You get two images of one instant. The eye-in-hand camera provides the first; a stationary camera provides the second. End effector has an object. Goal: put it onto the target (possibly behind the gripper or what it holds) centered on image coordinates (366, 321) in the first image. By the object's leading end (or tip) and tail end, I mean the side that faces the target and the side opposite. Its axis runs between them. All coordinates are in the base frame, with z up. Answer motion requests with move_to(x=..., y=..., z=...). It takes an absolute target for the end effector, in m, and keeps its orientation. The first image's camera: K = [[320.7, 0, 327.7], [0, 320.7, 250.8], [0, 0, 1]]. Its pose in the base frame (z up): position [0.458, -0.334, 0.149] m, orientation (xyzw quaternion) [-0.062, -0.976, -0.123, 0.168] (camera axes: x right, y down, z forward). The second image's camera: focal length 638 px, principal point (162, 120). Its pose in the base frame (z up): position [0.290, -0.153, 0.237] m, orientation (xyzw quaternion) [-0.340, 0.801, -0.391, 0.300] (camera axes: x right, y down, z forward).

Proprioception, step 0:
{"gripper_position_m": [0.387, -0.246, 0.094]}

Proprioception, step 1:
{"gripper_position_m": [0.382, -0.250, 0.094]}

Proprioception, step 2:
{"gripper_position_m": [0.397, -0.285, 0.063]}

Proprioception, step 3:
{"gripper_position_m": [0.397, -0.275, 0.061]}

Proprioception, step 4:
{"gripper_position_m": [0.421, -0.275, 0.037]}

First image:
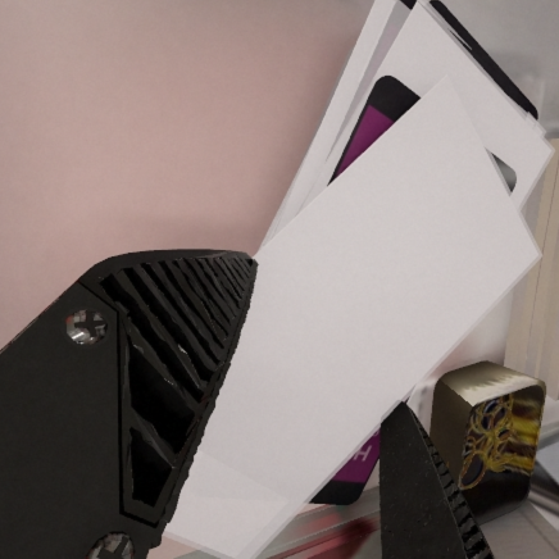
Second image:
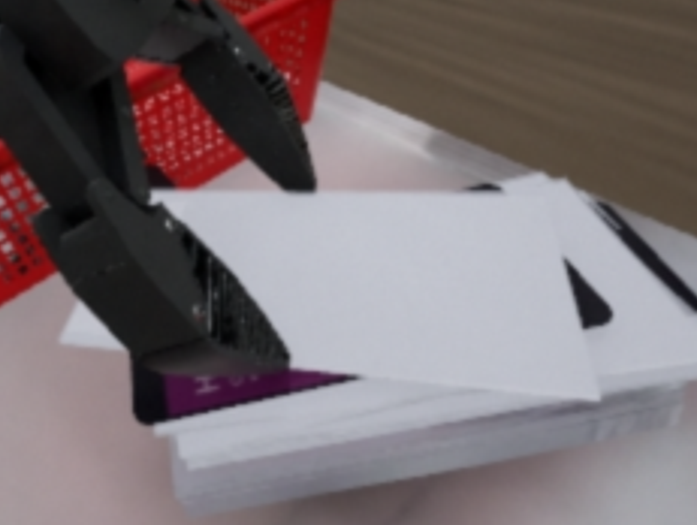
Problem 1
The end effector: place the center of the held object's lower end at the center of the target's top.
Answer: move_to(x=0.407, y=-0.277, z=0.034)
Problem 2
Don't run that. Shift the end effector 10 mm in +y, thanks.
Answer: move_to(x=0.421, y=-0.265, z=0.037)
